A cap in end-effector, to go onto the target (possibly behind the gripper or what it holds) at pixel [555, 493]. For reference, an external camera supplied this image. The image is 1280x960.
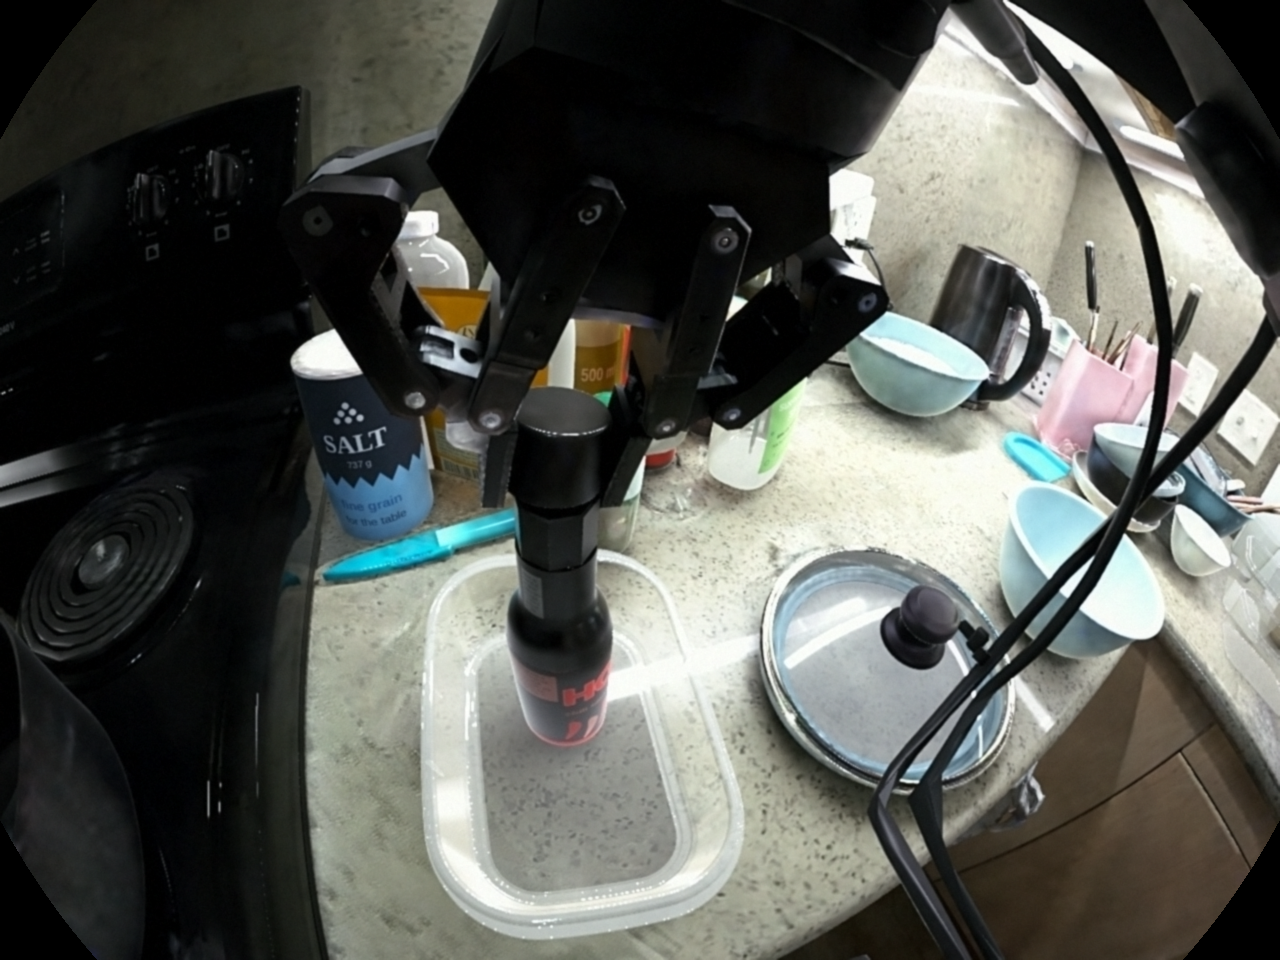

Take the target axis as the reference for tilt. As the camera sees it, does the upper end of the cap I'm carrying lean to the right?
Yes
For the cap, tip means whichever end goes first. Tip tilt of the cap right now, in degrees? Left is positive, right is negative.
+7°
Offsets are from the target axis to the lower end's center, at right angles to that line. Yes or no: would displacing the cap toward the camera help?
Yes
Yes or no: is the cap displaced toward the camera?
No
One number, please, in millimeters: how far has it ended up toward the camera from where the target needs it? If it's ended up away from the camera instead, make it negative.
-4.6 mm
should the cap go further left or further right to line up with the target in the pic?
further right
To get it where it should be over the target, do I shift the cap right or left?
right
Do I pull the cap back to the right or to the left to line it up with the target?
right
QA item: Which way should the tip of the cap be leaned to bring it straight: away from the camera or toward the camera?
The tip should be leaned 2° away from the camera.
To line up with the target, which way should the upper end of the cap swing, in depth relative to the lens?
Toward the lens
